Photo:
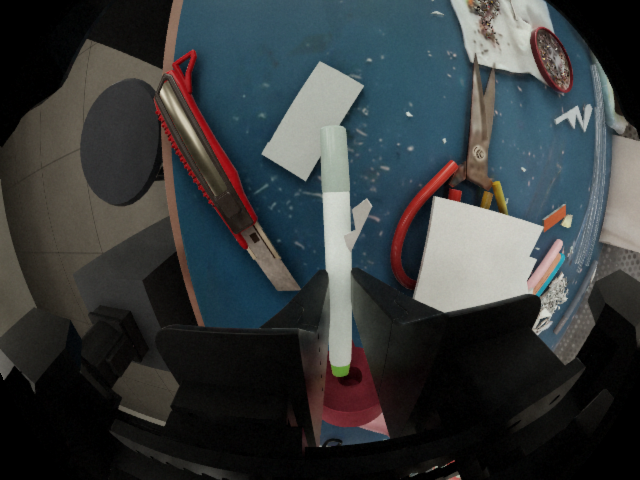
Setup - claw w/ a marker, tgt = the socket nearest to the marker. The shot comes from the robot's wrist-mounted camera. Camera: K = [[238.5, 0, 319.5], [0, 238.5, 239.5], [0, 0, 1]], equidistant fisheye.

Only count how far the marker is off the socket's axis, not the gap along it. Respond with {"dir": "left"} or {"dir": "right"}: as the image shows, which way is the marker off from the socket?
{"dir": "left"}
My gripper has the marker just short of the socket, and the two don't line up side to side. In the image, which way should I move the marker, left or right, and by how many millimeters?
Right, 5.3 mm
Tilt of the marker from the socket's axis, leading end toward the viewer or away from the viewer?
toward
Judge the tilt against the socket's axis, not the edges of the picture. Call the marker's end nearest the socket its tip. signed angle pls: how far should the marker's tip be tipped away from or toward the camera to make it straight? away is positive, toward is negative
+8°
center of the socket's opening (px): (349, 375)
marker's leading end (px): (340, 372)
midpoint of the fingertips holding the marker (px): (335, 279)
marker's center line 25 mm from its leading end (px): (340, 337)
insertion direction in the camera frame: [0.06, 0.93, 0.35]
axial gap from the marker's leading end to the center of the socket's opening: 4.2 mm
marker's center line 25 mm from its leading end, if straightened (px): (340, 342)
